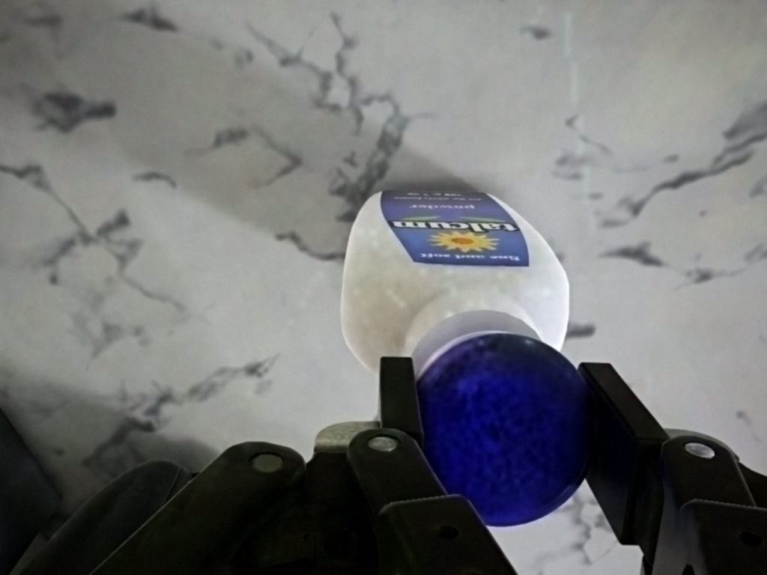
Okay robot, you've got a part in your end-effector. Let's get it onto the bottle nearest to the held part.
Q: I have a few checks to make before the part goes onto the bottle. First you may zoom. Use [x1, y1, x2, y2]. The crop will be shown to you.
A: [320, 220, 660, 560]
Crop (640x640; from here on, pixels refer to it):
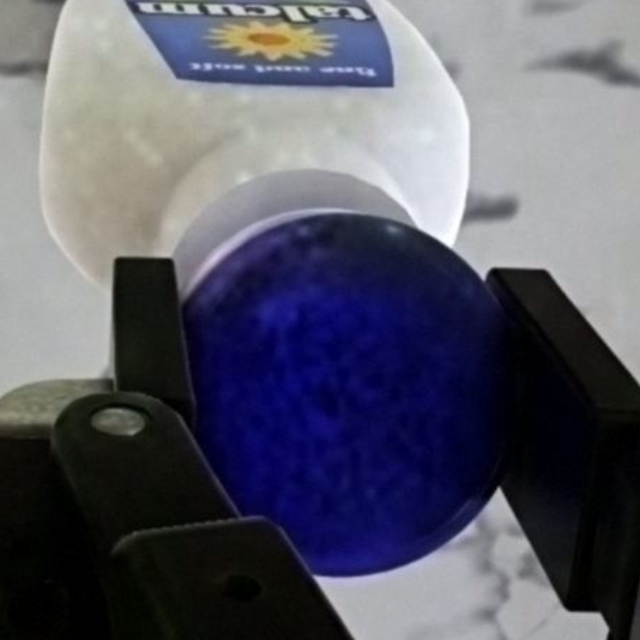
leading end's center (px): x=321, y=375
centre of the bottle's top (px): x=299, y=297
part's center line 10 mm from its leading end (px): x=338, y=389
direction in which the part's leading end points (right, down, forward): [-0.04, 0.02, 1.00]
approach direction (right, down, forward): [-0.03, -0.31, 0.95]
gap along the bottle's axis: 20.6 mm
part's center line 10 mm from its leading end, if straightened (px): x=336, y=418
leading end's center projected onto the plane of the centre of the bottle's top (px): x=296, y=301
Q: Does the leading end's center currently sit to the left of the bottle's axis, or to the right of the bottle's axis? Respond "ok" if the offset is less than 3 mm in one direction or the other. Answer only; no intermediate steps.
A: ok
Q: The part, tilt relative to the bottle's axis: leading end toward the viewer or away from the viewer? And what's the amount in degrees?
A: 18 deg away
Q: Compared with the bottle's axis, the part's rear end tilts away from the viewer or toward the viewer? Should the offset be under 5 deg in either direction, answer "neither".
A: toward
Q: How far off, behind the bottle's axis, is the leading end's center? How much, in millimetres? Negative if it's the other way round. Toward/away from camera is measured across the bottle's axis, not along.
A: +0.5
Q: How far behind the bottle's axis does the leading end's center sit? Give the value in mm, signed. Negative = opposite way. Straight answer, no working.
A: +0.5
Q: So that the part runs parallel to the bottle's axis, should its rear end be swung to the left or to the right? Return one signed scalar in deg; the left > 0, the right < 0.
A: +7
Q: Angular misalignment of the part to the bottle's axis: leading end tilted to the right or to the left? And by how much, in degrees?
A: 7 deg left
